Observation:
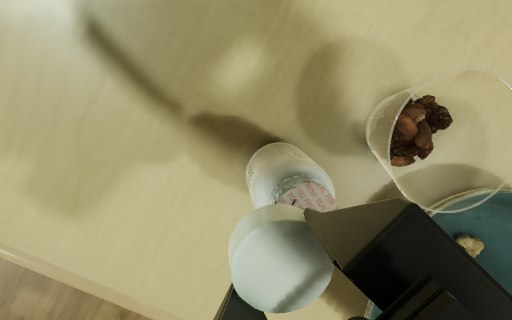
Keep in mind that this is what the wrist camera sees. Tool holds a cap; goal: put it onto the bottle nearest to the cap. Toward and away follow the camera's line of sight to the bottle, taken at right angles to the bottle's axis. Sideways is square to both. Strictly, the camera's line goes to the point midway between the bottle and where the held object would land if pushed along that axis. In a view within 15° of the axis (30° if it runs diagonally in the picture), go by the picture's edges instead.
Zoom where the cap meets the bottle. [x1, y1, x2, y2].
[140, 70, 390, 320]
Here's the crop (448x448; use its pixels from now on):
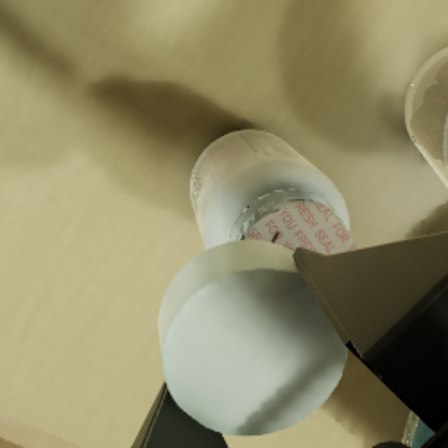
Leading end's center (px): x=244, y=319
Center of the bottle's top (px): x=299, y=263
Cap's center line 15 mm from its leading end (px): x=255, y=351
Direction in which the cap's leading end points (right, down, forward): [-0.12, -0.24, 0.96]
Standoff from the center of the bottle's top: 22.7 mm
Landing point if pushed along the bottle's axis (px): x=230, y=281
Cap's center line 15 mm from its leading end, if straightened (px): x=255, y=350
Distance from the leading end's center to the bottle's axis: 21.3 mm
